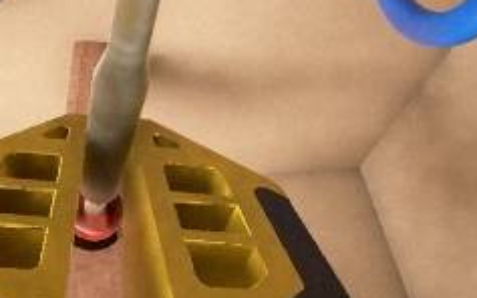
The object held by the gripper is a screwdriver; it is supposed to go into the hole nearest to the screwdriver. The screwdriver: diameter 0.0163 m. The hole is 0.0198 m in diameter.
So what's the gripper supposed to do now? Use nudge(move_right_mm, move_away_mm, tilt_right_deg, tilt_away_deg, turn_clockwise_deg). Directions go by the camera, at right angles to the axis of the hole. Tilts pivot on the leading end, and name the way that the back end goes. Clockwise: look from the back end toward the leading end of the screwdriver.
nudge(-0.3, 0.3, 0, 4, 0)
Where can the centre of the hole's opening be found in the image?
(91, 219)
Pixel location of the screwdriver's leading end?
(93, 214)
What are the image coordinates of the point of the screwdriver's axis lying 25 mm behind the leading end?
(100, 179)
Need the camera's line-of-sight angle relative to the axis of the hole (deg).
25°
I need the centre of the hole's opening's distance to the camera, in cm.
16.5 cm
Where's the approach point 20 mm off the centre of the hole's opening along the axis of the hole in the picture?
(96, 189)
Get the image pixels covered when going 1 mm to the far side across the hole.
3.0
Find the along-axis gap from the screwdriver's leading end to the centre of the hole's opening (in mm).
4 mm
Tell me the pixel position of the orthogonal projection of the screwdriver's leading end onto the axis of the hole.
(92, 213)
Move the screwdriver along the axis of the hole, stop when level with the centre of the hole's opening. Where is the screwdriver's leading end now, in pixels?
(91, 221)
